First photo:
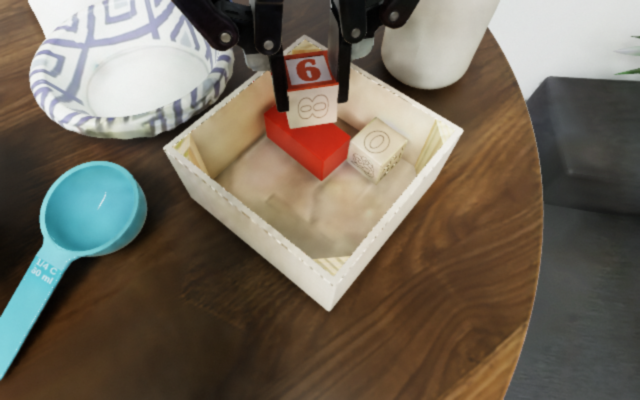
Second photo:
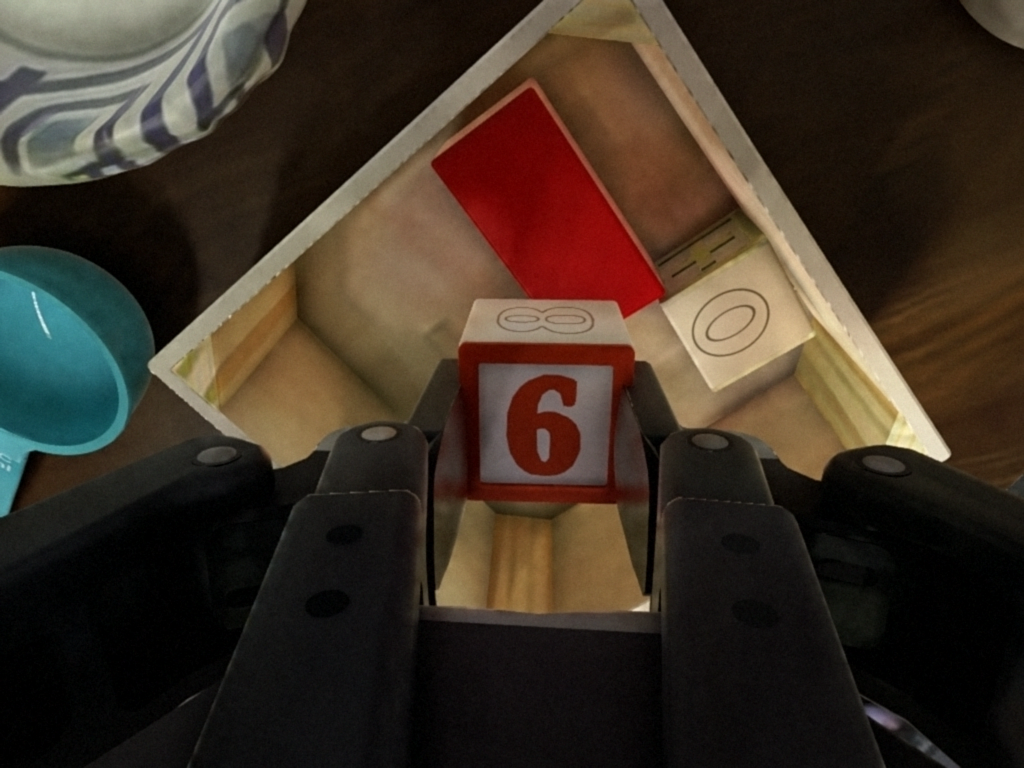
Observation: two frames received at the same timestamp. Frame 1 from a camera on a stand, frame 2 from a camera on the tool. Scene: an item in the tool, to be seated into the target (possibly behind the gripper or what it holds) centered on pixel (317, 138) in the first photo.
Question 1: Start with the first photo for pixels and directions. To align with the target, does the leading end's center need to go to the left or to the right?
Right
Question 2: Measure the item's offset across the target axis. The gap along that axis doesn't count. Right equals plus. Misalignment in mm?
-5 mm
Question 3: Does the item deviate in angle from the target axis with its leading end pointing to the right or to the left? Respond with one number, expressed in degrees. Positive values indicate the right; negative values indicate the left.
1
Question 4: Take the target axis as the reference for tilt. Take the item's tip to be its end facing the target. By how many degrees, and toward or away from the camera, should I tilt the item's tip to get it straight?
7 degrees, away from the camera.
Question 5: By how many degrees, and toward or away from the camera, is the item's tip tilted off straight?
7 degrees, toward the camera.
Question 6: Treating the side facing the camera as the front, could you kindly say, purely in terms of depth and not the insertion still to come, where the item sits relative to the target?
Behind it
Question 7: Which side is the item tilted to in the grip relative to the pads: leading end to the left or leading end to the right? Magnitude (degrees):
0 deg
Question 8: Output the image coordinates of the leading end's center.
(309, 109)
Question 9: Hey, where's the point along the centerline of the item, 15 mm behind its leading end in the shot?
(308, 89)
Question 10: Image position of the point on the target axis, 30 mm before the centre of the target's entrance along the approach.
(317, 105)
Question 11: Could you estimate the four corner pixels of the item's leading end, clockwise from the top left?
(282, 96), (327, 90), (337, 122), (289, 129)
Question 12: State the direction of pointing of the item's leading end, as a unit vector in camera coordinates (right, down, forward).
[0.00, 0.55, 0.83]
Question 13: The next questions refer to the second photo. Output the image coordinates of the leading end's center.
(544, 367)
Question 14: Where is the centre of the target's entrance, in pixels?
(551, 411)
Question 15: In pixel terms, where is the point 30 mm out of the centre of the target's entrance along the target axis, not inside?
(551, 490)
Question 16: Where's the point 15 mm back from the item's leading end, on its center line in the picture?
(543, 394)
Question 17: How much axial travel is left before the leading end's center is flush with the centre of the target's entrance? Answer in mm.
9 mm
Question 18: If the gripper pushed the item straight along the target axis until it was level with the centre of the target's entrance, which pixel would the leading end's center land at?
(544, 348)
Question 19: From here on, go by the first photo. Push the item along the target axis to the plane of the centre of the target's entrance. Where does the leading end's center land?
(309, 119)
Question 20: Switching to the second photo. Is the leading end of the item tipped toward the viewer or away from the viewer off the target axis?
Away
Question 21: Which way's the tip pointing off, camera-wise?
Away from the camera.
